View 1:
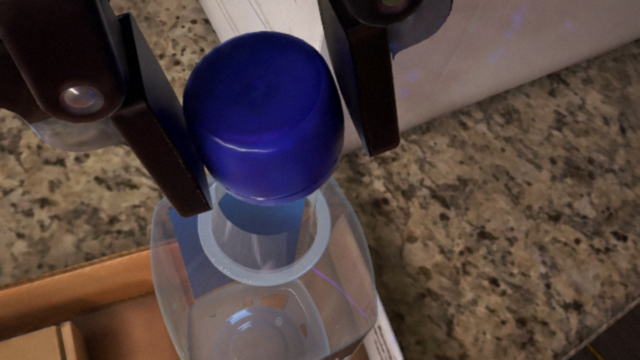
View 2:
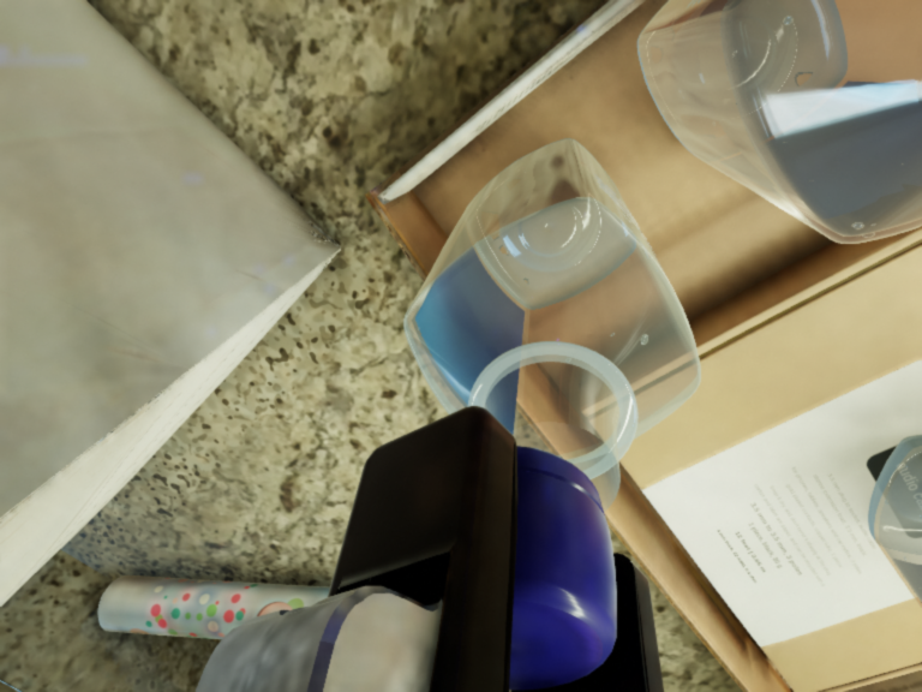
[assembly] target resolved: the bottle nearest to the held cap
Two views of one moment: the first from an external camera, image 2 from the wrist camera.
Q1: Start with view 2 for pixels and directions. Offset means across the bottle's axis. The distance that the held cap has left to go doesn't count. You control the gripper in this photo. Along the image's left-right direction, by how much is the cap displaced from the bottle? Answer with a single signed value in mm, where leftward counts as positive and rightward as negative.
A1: +7.3 mm
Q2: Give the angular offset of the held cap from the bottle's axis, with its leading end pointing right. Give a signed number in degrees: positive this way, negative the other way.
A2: -3
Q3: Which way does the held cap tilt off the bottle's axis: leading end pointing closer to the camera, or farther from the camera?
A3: Closer
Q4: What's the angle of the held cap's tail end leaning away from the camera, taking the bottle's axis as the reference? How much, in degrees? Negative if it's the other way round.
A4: 12
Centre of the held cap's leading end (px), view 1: (276, 145)
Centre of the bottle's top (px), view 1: (266, 188)
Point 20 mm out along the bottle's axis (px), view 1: (269, 142)
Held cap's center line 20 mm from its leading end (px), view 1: (257, 92)
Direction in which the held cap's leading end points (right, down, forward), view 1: [0.12, 0.46, 0.88]
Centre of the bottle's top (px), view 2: (550, 479)
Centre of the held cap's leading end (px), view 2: (504, 505)
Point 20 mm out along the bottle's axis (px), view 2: (551, 573)
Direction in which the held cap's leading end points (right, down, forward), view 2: [0.07, -0.62, 0.78]
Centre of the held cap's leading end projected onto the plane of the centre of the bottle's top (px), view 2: (507, 478)
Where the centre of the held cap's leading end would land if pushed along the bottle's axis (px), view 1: (275, 160)
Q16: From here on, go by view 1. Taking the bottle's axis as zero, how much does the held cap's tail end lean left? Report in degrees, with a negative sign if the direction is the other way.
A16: 12
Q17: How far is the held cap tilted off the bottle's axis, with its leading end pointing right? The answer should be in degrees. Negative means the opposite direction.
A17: 12
